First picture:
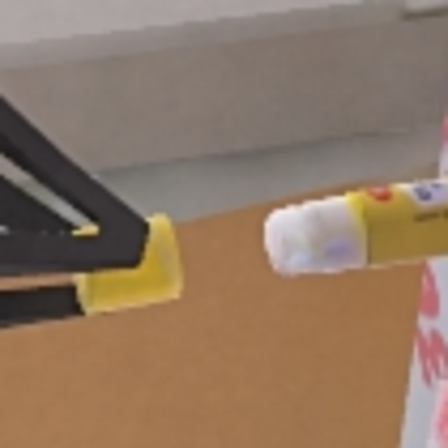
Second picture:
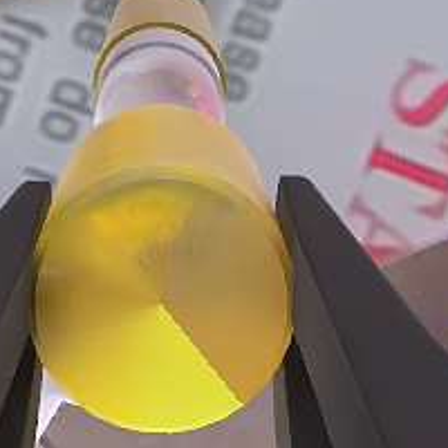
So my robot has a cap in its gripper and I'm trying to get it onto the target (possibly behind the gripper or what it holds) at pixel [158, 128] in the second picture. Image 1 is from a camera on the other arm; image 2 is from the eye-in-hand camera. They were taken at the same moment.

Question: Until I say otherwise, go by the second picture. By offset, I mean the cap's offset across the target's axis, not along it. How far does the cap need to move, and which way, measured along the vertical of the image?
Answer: 1.5 mm toward the top
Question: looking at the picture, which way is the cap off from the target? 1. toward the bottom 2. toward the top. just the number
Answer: 1
